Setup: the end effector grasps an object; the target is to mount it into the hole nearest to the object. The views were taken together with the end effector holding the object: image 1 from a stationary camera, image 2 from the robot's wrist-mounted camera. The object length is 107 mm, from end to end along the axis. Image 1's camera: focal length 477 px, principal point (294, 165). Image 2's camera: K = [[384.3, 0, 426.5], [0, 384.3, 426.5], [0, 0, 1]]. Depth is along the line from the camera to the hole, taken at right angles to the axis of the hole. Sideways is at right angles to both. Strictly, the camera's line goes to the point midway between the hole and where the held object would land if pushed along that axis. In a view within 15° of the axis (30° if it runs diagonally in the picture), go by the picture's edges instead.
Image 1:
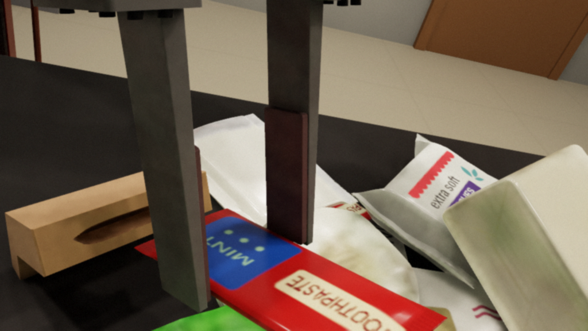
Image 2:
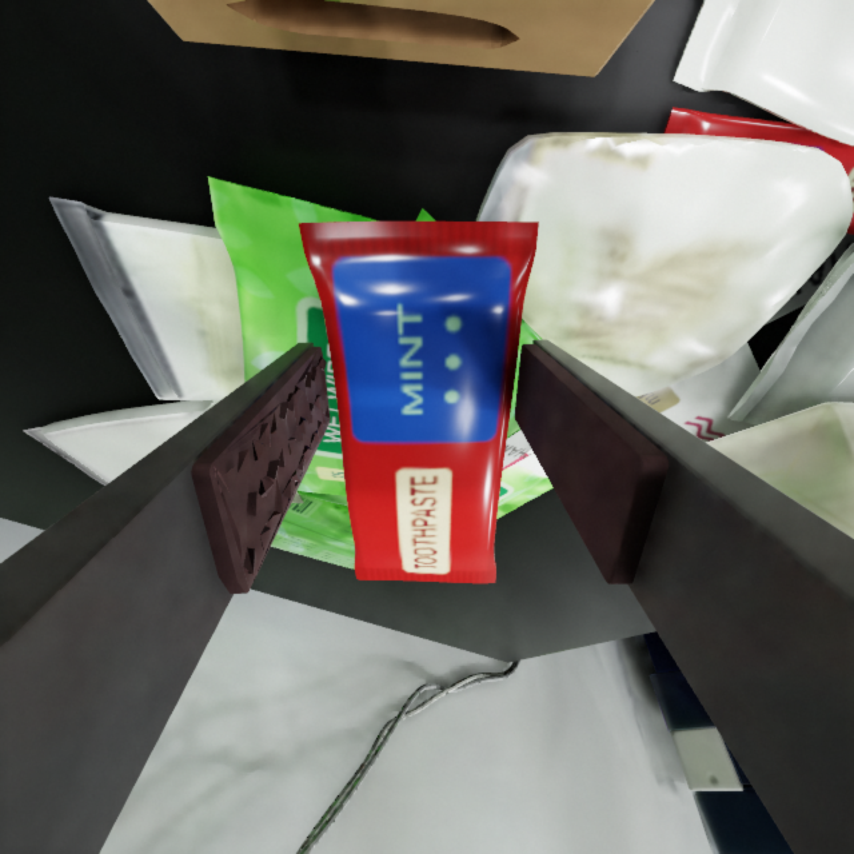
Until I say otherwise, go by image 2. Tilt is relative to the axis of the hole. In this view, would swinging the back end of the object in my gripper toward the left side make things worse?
No
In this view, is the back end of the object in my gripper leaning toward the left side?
No
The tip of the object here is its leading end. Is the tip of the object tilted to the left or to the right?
The tip is tilted to the left.
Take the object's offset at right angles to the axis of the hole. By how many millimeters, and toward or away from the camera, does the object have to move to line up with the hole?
1.1 mm away from the camera.
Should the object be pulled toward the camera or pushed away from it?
pushed
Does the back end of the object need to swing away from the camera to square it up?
No
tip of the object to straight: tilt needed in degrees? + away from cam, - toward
+11°
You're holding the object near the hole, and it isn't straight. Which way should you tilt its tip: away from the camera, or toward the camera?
away
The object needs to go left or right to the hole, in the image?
Left
